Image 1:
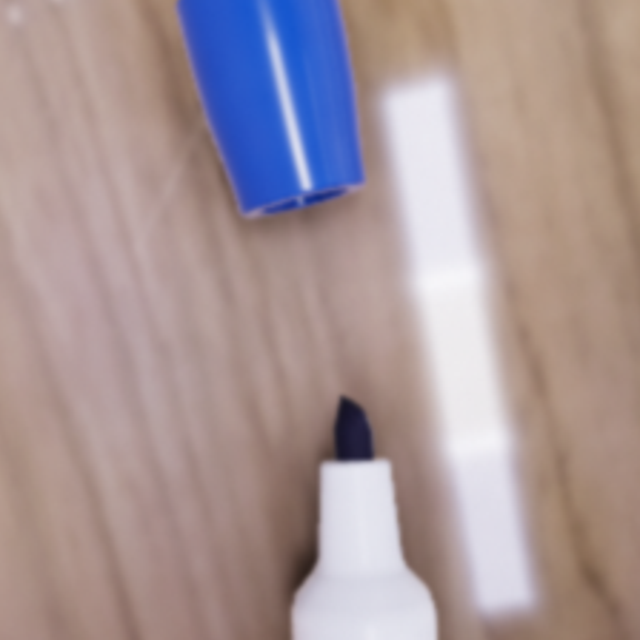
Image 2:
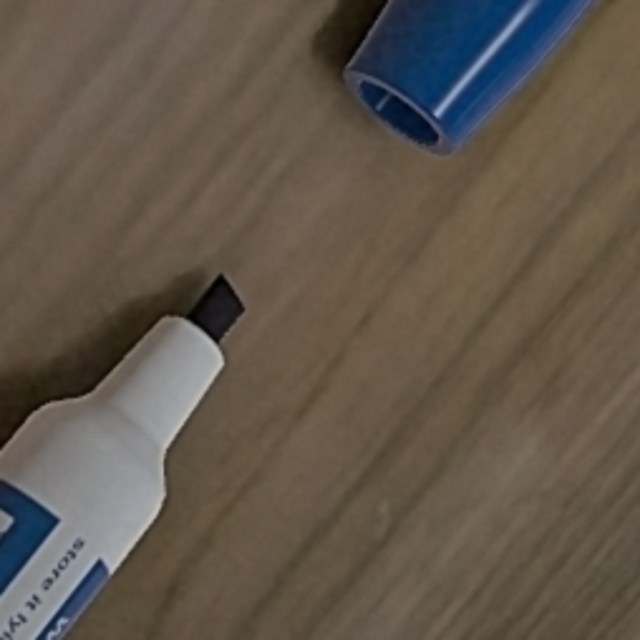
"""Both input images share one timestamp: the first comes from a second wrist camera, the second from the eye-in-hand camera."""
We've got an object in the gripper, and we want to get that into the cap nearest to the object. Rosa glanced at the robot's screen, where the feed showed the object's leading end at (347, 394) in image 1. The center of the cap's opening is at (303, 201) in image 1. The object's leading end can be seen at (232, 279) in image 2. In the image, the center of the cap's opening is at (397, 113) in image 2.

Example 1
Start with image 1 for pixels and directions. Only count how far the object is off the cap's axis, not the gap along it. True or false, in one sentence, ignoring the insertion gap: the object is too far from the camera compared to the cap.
True, it is too far from the camera.

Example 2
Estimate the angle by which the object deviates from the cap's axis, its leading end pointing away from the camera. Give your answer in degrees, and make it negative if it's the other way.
13

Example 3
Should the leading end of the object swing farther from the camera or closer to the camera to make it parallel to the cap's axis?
Closer

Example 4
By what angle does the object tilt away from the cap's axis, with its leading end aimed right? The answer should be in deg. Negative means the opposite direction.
10
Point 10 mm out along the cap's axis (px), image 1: (323, 284)
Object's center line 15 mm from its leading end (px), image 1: (353, 509)
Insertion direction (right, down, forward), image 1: [-0.24, -0.96, -0.16]
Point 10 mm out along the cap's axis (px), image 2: (339, 187)
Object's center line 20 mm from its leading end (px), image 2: (127, 410)
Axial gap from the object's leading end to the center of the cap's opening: 25 mm
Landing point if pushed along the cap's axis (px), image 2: (371, 103)
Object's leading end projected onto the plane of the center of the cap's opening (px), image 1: (302, 205)
